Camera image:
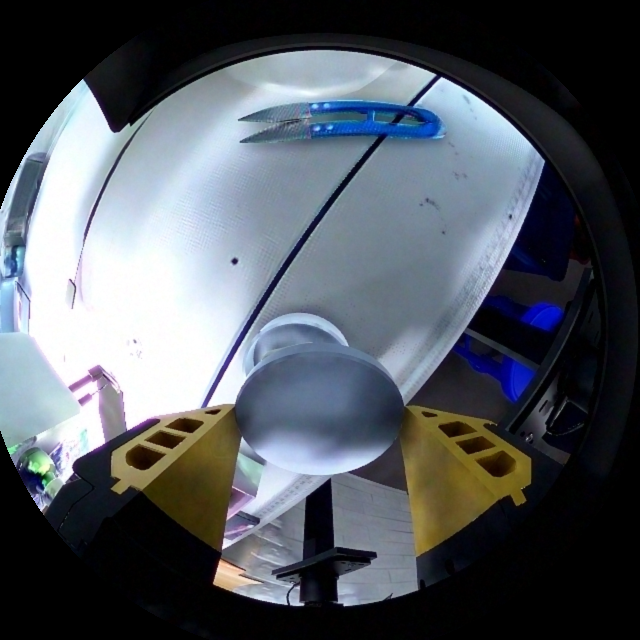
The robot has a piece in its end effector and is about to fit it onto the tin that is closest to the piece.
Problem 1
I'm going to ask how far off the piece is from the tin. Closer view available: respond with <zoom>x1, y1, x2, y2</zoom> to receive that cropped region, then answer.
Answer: <zoom>210, 240, 450, 480</zoom>
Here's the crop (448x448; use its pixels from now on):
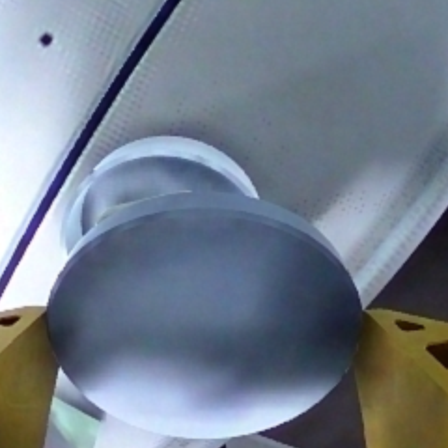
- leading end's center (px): (204, 329)
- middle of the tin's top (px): (163, 254)
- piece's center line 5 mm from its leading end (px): (204, 344)
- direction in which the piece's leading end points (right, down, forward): [0.00, -0.32, 0.95]
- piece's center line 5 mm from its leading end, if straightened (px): (204, 342)
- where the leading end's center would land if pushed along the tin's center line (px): (204, 255)
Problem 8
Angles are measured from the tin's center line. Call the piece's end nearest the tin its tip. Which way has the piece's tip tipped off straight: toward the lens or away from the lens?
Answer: Toward the lens, by 5.3°.
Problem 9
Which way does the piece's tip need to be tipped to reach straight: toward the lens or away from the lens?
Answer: Away from the lens, by 5.3°.
